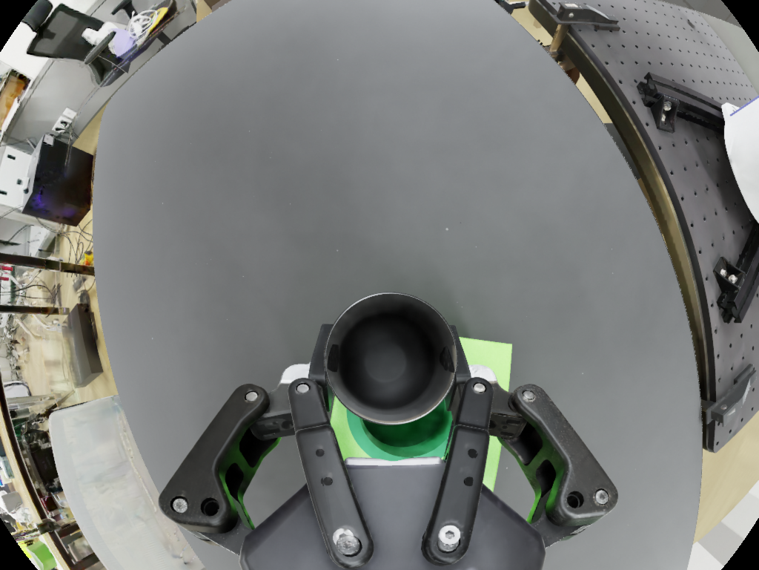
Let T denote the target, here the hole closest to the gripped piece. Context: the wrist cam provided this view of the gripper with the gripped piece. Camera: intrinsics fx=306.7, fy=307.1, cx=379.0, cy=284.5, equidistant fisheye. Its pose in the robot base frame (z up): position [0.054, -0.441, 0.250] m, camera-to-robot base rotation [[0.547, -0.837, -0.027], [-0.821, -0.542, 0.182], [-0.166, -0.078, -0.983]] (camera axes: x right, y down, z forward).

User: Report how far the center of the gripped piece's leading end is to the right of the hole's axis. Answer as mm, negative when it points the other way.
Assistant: -13.6

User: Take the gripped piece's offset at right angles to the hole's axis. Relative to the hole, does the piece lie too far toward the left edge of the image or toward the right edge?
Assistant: It lies too far toward the left edge.

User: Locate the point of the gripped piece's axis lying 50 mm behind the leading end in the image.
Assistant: (391, 358)

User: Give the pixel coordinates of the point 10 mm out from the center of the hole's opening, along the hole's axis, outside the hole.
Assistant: (411, 410)

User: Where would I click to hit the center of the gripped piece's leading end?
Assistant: (385, 361)

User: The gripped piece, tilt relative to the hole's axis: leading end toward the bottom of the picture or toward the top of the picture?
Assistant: Up

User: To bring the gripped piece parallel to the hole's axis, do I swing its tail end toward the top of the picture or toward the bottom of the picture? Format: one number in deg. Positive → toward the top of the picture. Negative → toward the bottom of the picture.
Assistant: +3

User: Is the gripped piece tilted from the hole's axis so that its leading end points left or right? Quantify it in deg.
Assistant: Right, 1°

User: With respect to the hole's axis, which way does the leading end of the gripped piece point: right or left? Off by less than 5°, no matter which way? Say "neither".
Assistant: neither

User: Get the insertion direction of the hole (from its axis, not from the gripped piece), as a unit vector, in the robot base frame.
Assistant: [-0.33, 0.02, -0.95]

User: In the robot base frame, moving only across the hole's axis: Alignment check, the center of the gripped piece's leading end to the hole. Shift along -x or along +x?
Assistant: -x

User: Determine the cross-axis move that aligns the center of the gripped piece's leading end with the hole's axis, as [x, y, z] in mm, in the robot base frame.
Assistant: [-13.8, -26.6, 4.1]

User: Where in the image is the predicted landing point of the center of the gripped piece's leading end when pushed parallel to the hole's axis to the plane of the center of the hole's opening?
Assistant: (385, 362)

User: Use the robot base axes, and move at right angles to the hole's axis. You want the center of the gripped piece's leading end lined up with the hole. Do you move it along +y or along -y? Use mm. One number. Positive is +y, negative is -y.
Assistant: -26.6

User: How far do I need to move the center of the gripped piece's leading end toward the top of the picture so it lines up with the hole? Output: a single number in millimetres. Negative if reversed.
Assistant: -27.0

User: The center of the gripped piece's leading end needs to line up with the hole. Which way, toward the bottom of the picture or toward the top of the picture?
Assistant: Down

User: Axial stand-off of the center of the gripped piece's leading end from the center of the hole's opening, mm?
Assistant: Unclear when looking along the axis: about 0 to 13 mm. A look from the side would settle it.

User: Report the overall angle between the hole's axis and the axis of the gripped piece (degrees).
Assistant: 4°
